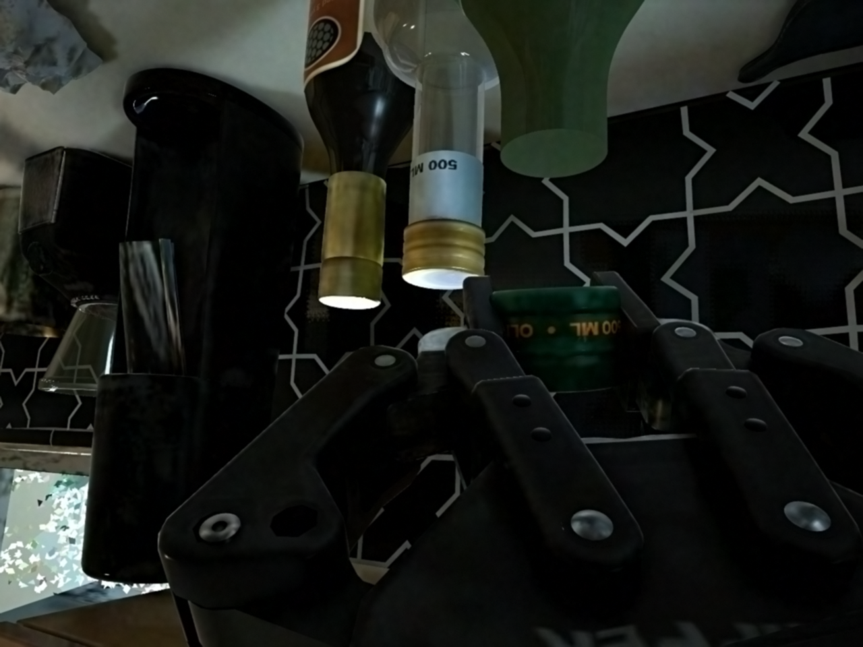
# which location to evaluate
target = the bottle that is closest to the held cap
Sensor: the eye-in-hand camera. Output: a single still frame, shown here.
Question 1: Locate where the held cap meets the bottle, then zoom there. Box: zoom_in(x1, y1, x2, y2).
zoom_in(370, 110, 780, 520)
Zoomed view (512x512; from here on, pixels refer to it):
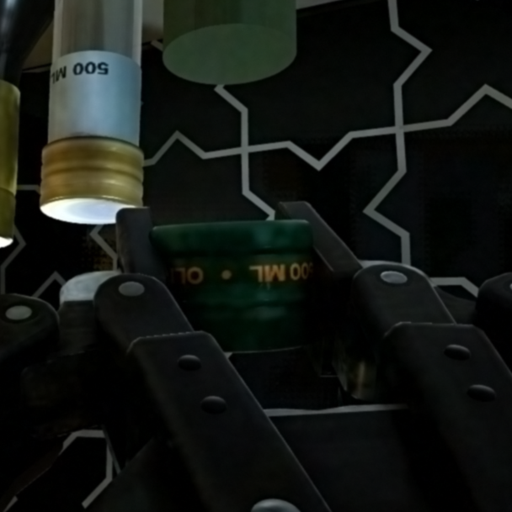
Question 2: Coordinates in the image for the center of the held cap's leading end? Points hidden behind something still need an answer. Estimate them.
[228, 223]
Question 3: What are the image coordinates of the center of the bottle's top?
[228, 56]
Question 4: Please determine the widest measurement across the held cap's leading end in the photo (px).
164
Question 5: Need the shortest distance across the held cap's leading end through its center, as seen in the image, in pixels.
4
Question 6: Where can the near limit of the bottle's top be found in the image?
[228, 23]
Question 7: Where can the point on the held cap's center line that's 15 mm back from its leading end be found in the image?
[231, 300]
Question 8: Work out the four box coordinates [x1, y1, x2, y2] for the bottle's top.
[162, 23, 297, 84]
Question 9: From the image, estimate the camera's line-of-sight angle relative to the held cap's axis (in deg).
89
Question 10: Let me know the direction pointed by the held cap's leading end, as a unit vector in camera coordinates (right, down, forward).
[-0.04, -1.00, -0.02]
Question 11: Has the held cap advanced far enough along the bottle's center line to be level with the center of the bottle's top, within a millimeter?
no
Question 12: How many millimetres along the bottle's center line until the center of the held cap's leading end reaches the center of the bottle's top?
31.2 mm
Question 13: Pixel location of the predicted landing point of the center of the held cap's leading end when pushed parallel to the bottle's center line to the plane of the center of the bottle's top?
[229, 74]
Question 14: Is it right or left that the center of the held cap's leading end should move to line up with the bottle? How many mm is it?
0.1 mm left
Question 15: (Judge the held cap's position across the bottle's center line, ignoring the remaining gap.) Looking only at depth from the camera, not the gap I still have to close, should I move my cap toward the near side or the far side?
Toward the near side.
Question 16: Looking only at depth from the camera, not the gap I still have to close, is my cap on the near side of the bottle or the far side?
It's on the far side.
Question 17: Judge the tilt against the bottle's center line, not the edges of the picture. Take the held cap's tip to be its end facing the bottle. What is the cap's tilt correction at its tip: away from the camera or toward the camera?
The tip needs 13° away from the camera.
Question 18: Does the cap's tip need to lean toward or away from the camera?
It needs to lean away from the camera.
